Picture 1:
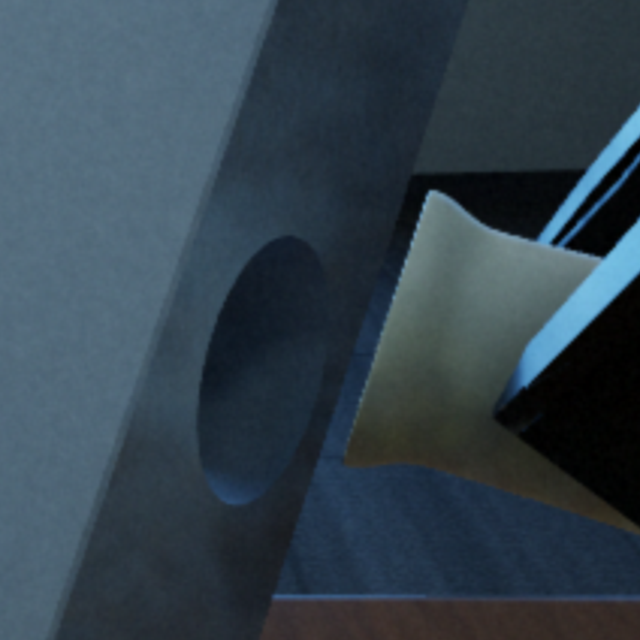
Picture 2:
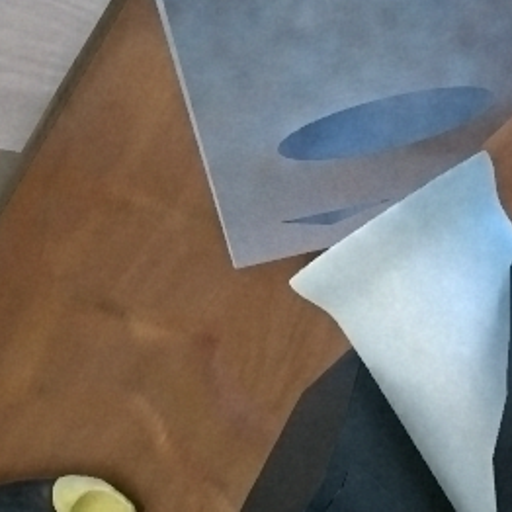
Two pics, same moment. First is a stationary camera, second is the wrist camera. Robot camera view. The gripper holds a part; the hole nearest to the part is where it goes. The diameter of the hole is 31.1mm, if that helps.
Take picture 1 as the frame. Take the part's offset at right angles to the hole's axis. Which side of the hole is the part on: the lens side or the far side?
the lens side
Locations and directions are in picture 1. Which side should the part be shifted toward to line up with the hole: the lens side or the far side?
the far side
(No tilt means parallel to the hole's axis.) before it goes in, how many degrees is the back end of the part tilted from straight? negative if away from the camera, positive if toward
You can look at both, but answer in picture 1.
-19.4°
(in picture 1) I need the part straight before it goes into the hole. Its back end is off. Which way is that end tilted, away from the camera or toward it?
Away from the camera.
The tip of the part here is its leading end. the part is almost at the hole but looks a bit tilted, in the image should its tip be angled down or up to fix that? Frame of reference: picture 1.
its tip should be angled down.
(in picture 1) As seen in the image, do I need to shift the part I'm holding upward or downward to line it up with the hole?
downward
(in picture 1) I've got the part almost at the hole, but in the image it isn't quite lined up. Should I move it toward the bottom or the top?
bottom
